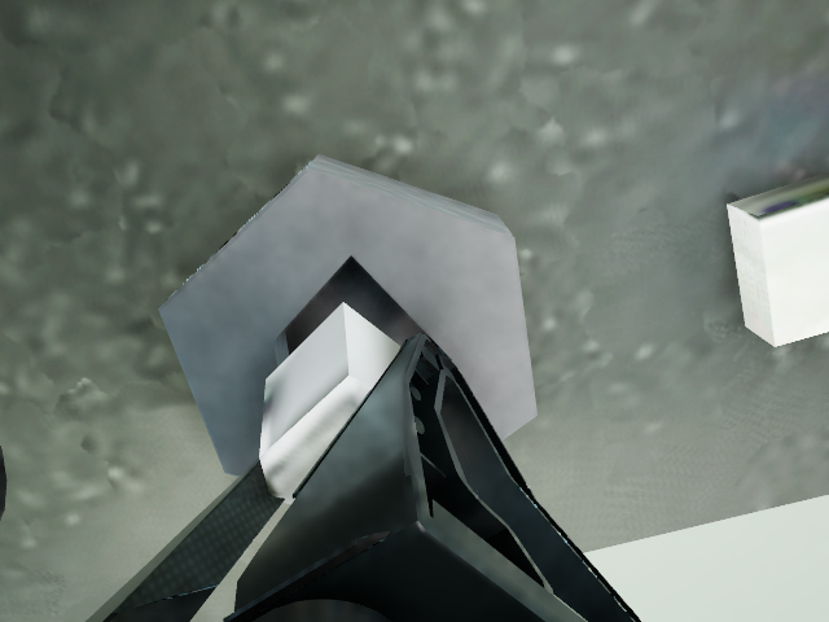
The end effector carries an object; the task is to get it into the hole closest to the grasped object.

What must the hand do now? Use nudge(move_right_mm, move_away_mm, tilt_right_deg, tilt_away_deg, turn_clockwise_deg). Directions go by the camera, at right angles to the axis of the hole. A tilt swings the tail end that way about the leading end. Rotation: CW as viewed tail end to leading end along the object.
nudge(0.4, 0.0, -8, -15, 0)

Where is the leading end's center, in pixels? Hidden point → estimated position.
[353, 392]

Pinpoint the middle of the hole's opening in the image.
[358, 366]

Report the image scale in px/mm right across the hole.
4.1

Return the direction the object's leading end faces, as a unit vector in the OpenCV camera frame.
[-0.15, -0.62, 0.77]

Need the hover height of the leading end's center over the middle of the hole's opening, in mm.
13

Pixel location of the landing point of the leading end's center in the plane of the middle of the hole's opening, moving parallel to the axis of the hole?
[356, 365]
